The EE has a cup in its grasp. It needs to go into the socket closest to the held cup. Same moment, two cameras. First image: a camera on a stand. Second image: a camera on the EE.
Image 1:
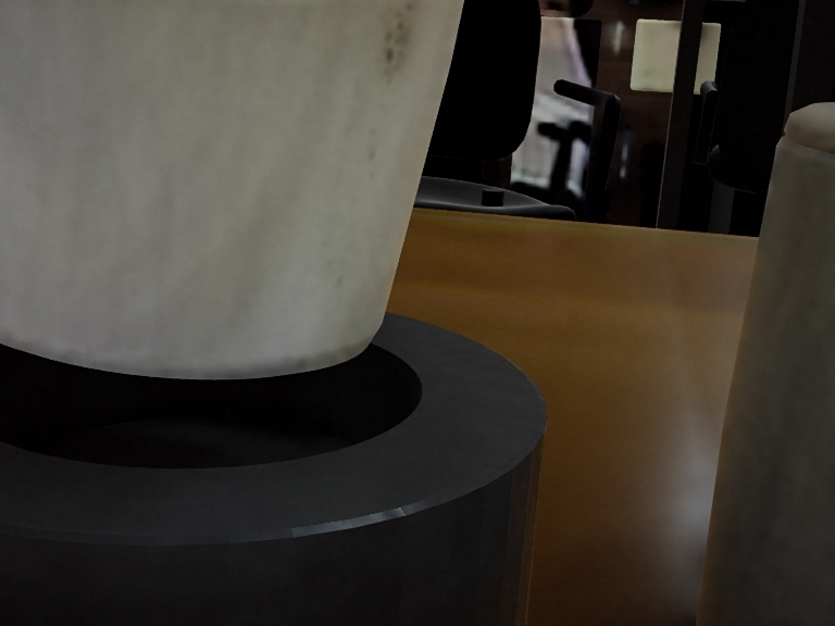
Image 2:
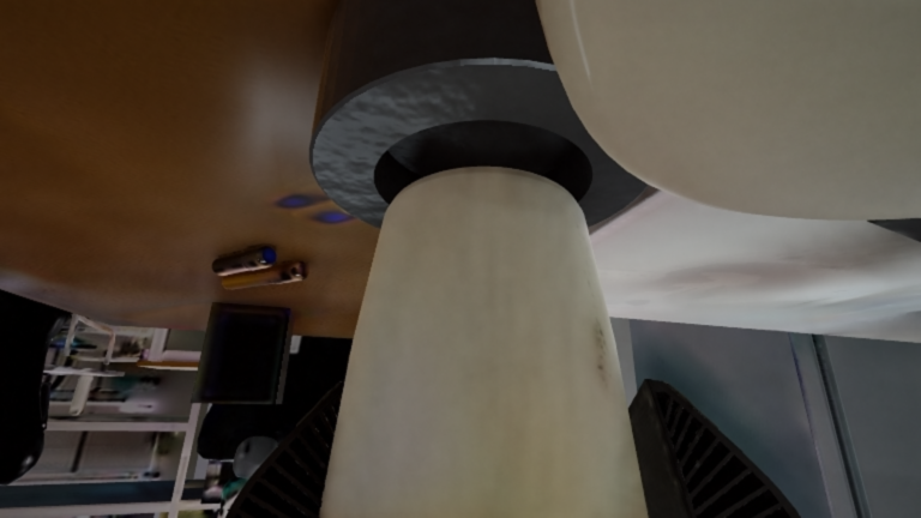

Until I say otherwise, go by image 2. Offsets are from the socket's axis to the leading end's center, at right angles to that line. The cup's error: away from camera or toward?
Away from the camera.

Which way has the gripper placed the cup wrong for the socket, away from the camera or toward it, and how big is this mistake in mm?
Away from the camera, 4.6 mm.

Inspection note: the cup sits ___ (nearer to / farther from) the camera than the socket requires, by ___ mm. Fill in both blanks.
Farther from, 4.6 mm

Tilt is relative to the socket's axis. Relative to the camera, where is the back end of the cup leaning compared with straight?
Toward the camera

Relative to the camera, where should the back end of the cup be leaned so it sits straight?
Away from the camera
